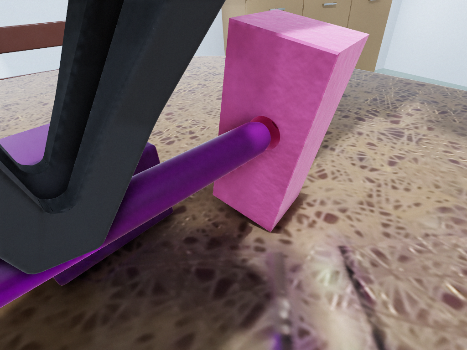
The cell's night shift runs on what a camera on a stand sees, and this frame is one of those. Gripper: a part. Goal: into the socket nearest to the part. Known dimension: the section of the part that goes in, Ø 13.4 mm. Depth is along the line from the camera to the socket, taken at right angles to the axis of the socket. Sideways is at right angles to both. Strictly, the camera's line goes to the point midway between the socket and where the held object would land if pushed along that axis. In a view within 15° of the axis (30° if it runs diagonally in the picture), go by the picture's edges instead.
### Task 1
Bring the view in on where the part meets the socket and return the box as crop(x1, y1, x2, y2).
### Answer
crop(170, 90, 340, 260)
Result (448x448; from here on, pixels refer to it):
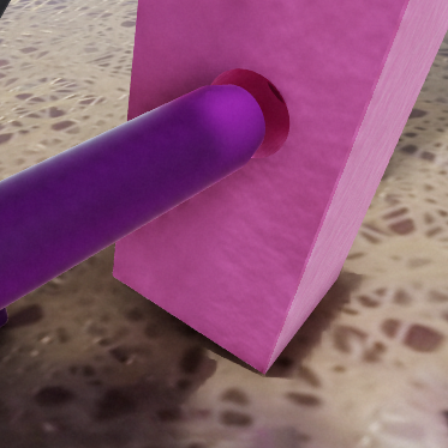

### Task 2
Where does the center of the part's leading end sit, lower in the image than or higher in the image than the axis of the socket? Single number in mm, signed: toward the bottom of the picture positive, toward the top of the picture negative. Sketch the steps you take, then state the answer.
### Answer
Leading end at [237, 119], socket at [246, 115]
Gap along the axis ≈ 2.2 mm
Pushed straight in, it lands at [244, 113]
Its miss has a component of 2.2 px toward the top of the picture
Scale that way ≈ 6.52 px/mm
Offset = 2.2 / 6.52 = 0.3 mm
Answer: -0.3

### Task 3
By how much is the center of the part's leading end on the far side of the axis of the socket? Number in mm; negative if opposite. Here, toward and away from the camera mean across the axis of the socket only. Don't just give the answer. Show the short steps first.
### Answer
Leading end at [237, 119], socket at [246, 115]
Gap along the axis ≈ 2.2 mm
Pushed straight in, it lands at [244, 113]
Its miss has a component of 0.9 px further from the camera
Scale that way ≈ 5.13 px/mm
Offset = 0.9 / 5.13 = 0.2 mm
Answer: 0.2

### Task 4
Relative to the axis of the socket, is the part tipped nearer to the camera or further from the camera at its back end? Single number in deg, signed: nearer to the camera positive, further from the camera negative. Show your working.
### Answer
If it were straight, the part would be seen about 40° from end-on
It's seen about 47° from end-on
Its back end leans 47 - 40 = 7° further from the camera, so its leading end points nearer to the camera
Answer: -7

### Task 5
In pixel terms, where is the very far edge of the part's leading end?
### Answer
[217, 136]

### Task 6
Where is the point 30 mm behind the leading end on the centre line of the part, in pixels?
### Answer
[80, 201]

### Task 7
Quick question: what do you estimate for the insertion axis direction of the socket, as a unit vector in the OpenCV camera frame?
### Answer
[0.59, -0.50, 0.63]

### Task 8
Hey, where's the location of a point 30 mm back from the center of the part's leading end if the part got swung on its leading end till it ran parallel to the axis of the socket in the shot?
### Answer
[110, 218]
